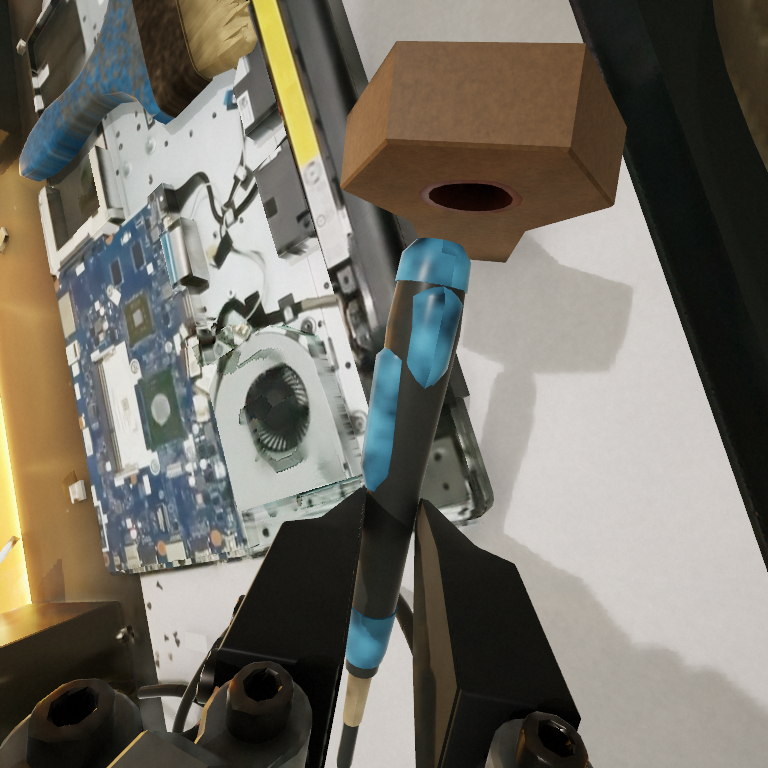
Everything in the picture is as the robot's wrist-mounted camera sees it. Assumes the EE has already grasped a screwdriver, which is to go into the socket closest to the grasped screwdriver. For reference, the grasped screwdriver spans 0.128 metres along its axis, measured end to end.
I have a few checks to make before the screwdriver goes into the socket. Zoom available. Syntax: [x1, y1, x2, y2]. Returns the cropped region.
[280, 100, 670, 490]
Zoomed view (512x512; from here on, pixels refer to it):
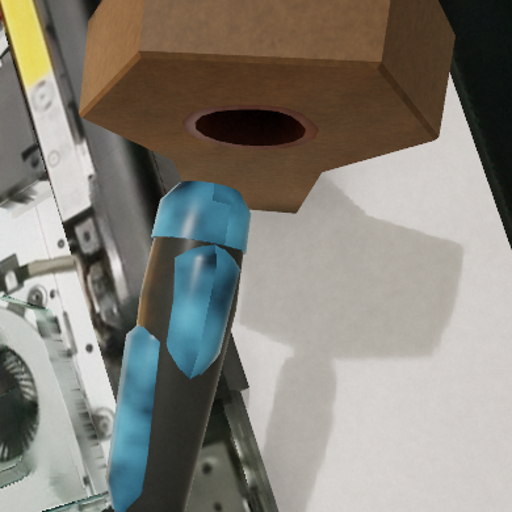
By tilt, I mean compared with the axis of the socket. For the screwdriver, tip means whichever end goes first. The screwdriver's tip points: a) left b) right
b
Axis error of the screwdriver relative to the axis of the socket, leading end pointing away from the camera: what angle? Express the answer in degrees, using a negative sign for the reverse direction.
-0.9
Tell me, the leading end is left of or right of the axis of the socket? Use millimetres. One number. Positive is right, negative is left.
-5
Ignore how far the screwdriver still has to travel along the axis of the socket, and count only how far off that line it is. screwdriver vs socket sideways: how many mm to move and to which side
5 mm, right
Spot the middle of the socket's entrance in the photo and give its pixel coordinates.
[250, 128]
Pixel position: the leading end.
[209, 189]
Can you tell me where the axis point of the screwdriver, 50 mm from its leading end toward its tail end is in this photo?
[154, 488]
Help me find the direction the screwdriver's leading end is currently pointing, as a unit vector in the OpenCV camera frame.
[0.17, -0.98, -0.12]
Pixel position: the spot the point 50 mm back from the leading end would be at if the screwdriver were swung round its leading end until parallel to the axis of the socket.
[171, 492]
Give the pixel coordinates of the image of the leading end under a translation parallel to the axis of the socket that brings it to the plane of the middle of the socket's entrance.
[217, 125]
